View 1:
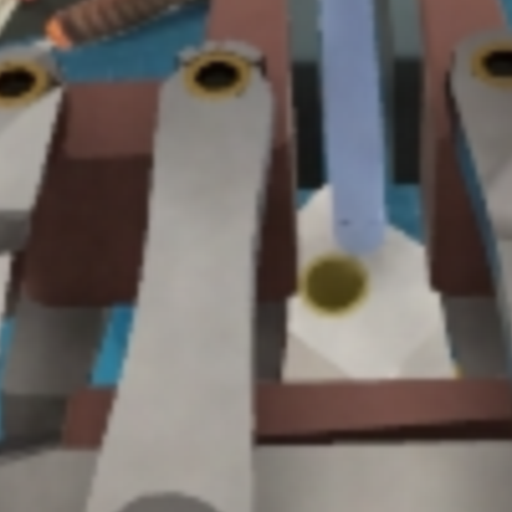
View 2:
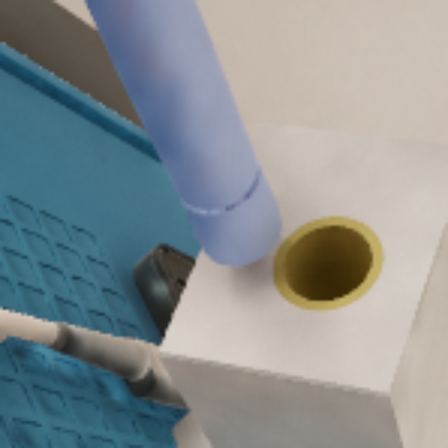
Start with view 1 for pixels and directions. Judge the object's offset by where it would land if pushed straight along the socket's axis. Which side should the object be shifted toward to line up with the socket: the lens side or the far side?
the lens side
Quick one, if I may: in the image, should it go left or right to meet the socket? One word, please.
left
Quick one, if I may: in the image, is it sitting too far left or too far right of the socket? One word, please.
right
